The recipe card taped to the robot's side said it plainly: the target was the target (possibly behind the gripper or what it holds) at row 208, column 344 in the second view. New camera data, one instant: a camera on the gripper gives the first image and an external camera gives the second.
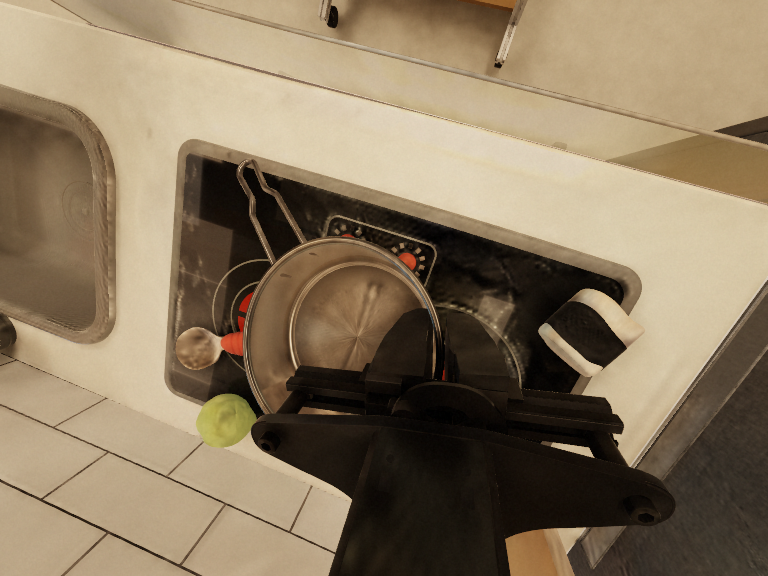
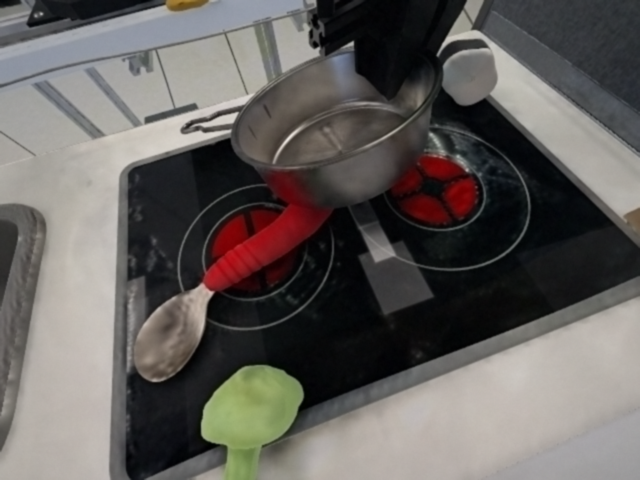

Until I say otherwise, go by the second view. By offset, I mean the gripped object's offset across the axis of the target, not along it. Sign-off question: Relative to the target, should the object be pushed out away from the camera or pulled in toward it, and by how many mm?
In toward the camera, 22.2 mm
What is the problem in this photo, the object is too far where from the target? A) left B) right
A
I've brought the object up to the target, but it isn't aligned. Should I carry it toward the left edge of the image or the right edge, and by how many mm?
The right edge, 3.0 mm
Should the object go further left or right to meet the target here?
right
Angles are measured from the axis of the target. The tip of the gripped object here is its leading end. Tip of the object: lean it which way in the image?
Left
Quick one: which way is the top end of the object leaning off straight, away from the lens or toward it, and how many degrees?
Away from the lens, 8°
